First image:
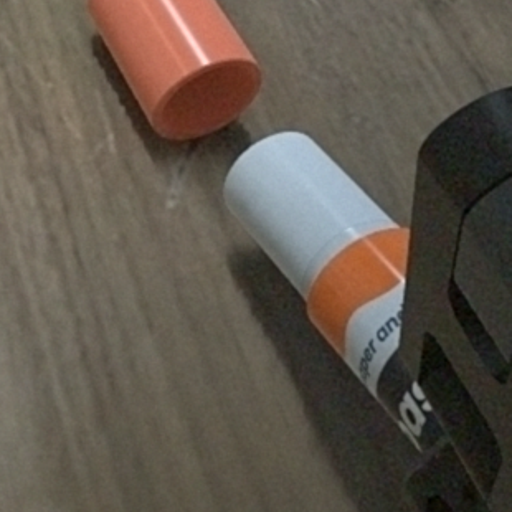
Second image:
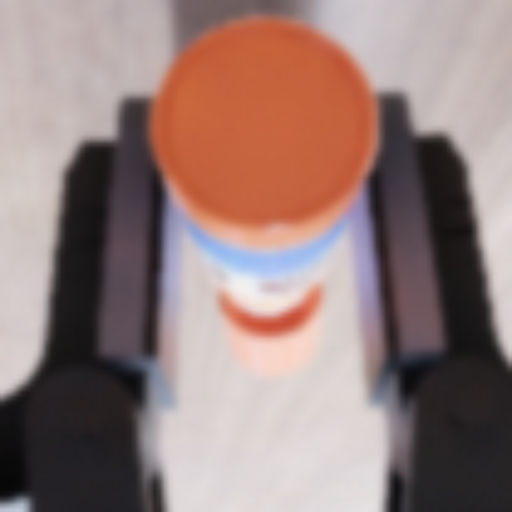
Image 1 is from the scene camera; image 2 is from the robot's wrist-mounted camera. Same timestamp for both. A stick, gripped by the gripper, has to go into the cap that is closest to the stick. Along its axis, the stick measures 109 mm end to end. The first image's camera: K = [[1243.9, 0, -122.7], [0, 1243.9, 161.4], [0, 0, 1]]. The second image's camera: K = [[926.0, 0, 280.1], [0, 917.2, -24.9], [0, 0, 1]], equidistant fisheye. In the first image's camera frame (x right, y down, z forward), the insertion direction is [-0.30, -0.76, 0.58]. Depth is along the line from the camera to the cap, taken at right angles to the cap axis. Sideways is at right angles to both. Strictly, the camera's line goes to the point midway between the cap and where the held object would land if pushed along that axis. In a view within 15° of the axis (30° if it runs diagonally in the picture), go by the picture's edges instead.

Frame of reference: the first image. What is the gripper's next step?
Swing the stick's rear end 8 degrees left and 12 degrees away from the camera, pivoting on its leading end. Shift the stick 3 mm left and 3 mm away from the camera. Then push it straight in.
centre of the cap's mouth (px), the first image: [207, 101]
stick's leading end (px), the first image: [269, 174]
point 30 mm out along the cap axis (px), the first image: [276, 212]
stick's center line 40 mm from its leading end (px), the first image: [394, 310]
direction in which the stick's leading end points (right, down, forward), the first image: [-0.30, -0.58, 0.76]
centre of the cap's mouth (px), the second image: [270, 289]
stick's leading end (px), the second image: [266, 268]
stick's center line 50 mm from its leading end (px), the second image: [265, 225]
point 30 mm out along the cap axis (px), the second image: [267, 240]
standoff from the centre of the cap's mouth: 23 mm
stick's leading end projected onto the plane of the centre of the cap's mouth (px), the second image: [268, 304]
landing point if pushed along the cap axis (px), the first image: [215, 88]
